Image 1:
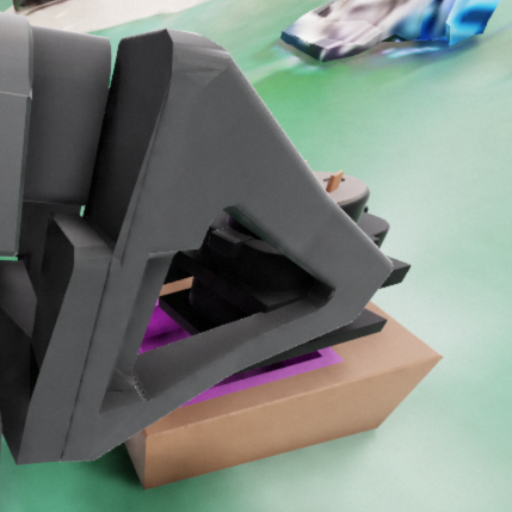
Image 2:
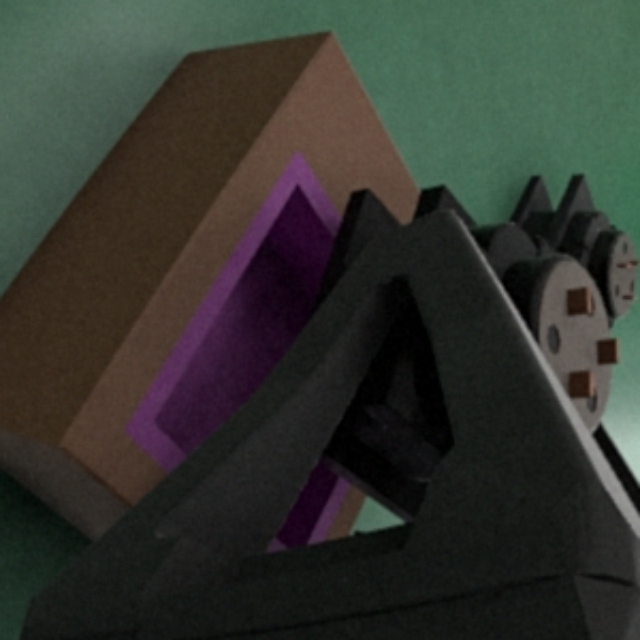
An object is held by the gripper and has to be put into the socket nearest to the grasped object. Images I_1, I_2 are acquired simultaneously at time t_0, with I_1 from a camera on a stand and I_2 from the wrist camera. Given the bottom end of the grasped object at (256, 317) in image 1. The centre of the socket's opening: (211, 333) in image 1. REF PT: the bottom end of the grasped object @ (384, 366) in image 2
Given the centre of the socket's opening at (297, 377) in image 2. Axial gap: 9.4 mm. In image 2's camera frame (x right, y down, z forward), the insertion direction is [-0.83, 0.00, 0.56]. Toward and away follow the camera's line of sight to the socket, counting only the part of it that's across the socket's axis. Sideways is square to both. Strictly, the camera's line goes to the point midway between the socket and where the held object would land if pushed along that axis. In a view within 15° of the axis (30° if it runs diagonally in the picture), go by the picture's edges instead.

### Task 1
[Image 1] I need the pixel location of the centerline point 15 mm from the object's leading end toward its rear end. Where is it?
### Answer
(271, 270)
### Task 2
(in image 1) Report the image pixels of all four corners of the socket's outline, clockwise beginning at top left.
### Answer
(123, 315), (245, 278), (322, 356), (170, 400)
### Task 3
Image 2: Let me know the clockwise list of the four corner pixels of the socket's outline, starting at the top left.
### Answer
(297, 182), (402, 344), (299, 559), (153, 422)
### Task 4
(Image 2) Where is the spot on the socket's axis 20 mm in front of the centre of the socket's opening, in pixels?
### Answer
(399, 391)
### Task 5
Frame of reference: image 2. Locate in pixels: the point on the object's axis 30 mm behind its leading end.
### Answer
(544, 350)
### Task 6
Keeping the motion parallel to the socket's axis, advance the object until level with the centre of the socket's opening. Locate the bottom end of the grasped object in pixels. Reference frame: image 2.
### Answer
(339, 360)
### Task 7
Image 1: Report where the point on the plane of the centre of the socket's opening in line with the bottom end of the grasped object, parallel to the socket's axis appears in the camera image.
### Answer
(249, 340)
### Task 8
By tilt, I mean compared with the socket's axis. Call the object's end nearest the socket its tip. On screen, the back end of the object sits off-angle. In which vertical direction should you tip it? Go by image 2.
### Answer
Down
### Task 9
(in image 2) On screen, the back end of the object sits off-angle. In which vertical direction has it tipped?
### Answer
Up
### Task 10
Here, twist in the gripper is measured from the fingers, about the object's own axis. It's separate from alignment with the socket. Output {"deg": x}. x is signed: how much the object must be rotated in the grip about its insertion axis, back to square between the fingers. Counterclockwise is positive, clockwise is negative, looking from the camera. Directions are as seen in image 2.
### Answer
{"deg": -6}
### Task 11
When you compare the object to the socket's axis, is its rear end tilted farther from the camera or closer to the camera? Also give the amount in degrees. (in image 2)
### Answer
Closer, 3 degrees
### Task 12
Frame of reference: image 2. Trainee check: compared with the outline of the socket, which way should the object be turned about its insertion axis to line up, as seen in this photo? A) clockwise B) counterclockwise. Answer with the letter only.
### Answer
A
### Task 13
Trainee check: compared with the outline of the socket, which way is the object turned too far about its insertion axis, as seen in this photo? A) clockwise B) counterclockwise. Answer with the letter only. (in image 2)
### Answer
B
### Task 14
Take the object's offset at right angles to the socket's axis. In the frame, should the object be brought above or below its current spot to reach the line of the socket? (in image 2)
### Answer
Below
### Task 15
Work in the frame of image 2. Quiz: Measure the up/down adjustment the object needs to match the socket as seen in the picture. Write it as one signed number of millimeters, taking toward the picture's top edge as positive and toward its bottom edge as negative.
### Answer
-4 mm
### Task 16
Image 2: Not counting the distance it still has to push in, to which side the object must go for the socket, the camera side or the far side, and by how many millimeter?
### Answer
To the camera side, 11 mm.
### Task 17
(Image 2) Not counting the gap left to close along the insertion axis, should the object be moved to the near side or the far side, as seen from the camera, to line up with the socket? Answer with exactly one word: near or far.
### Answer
near
